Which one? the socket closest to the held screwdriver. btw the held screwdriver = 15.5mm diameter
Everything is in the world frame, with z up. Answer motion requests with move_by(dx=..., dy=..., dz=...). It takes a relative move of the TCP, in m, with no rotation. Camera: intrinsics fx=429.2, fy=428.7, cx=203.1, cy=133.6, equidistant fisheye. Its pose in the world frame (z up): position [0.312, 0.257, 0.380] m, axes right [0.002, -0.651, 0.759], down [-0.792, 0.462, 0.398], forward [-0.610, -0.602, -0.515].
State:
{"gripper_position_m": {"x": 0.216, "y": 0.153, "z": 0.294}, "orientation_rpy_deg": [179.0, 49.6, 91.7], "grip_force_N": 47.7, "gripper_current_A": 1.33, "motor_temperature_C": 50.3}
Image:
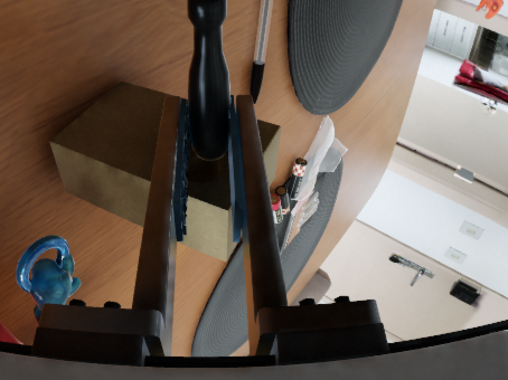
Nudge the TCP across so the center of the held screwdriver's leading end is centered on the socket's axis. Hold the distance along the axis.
move_by(dx=0.000, dy=0.004, dz=-0.002)
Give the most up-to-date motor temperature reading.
50.3 C
